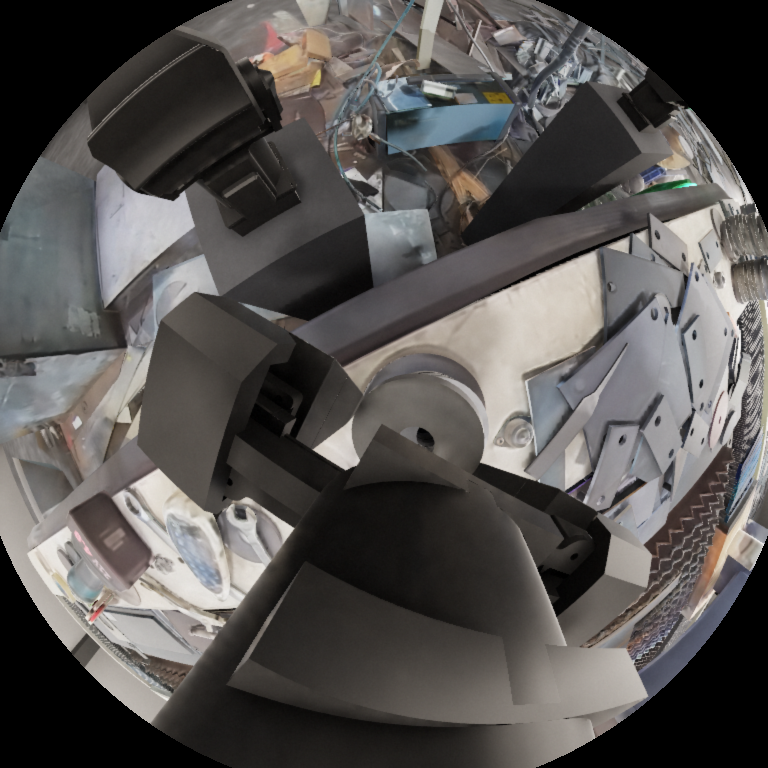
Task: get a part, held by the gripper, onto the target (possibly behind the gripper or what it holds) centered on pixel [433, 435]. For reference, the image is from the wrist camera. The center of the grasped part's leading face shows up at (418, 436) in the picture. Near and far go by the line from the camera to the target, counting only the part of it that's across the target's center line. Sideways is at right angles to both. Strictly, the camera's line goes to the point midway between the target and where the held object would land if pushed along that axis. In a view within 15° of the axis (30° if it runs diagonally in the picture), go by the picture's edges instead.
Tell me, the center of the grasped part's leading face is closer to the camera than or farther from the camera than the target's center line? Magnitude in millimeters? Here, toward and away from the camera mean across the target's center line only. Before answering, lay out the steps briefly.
Leading end at (418, 436), target at (433, 435)
Gap along the axis ≈ 15.8 mm
Pushed straight on, it lands at (414, 427)
Its miss has a component of 15.3 px closer to the camera
Scale that way ≈ 1.5 px/mm
Offset = 15.3 / 1.5 = 10.2 mm
Final answer: closer, 10.2 mm

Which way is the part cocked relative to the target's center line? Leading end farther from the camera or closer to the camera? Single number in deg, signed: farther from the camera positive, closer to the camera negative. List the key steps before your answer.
Leading end at (418, 436)
10 mm back along its center line: (415, 445)
If it were straight, that would be at (420, 442)
The difference has a component of 0.9 px farther from the camera
At about 1.73 px/mm, that's 0.9 / 1.73 = 0.5 mm
Its rear end leans asin(0.5 / 10) = 3° that way, so its leading end points closer to the camera
Final answer: -3

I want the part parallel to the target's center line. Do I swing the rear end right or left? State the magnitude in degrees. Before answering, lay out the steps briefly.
Leading end at (418, 436)
10 mm back along its center line: (415, 445)
If it were straight, that would be at (420, 442)
The difference has a component of 6.4 px left
At about 1.88 px/mm, that's 6.4 / 1.88 = 3.4 mm
Its rear end leans asin(3.4 / 10) = 20° that way, so its leading end points right
Final answer: right, 20°

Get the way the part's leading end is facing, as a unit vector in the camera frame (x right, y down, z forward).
[0.27, -0.33, 0.90]

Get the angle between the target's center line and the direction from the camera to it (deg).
22°
